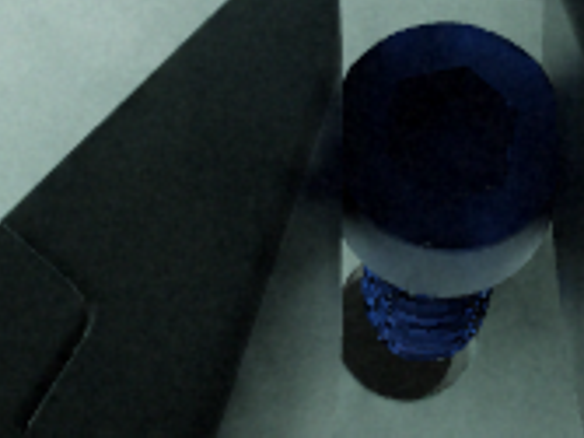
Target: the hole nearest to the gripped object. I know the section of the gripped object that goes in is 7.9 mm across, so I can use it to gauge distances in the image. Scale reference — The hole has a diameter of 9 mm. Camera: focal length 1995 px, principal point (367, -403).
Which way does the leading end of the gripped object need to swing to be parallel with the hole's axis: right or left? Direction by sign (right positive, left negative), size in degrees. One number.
-2
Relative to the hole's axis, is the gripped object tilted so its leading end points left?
no
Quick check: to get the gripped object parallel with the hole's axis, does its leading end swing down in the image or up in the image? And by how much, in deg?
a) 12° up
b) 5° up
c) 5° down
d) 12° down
a
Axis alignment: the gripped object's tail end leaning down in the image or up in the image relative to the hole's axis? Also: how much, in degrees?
up, 12°
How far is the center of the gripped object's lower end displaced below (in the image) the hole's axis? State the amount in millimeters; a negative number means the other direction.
-1
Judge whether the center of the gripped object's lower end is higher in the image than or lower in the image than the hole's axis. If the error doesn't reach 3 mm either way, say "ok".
ok
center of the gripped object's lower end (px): (424, 295)
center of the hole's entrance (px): (406, 322)
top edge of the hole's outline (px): (406, 247)
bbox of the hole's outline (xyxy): [335, 247, 477, 399]
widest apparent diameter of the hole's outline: 152 px
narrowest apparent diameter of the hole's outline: 141 px
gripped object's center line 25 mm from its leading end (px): (446, 150)
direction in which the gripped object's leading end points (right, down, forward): [-0.02, 0.59, 0.81]
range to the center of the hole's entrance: 13.5 cm
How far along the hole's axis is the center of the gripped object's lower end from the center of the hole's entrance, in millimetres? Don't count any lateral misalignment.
Unclear when looking along the axis: about 0 to 14 mm. A side view would settle it.
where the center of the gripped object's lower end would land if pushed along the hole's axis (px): (421, 298)
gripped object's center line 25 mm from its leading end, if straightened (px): (465, 256)
